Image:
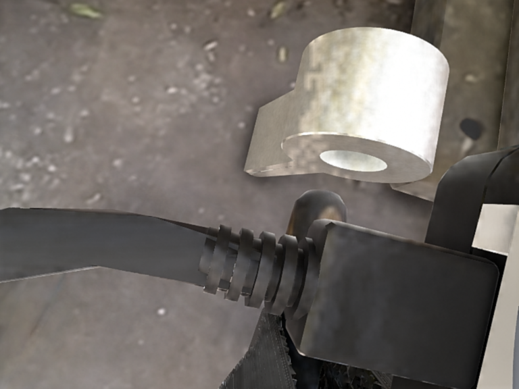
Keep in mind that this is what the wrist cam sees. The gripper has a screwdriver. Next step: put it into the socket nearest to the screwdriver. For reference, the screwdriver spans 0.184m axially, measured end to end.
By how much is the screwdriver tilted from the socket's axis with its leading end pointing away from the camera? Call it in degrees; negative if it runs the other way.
14

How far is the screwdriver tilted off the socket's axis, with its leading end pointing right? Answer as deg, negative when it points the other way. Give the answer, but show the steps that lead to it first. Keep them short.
Leading end at (322, 194)
50 mm back along its center line: (302, 320)
If it were straight, that would be at (296, 318)
The difference has a component of 6.7 px right
At about 2.73 px/mm, that's 6.7 / 2.73 = 2.5 mm
Its rear end leans asin(2.5 / 50) = 3° that way, so its leading end points left
Final answer: -3
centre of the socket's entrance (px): (352, 161)
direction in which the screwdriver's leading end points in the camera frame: [0.21, -0.90, 0.39]
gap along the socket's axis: 14.9 mm
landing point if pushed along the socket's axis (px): (330, 160)
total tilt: 14 degrees
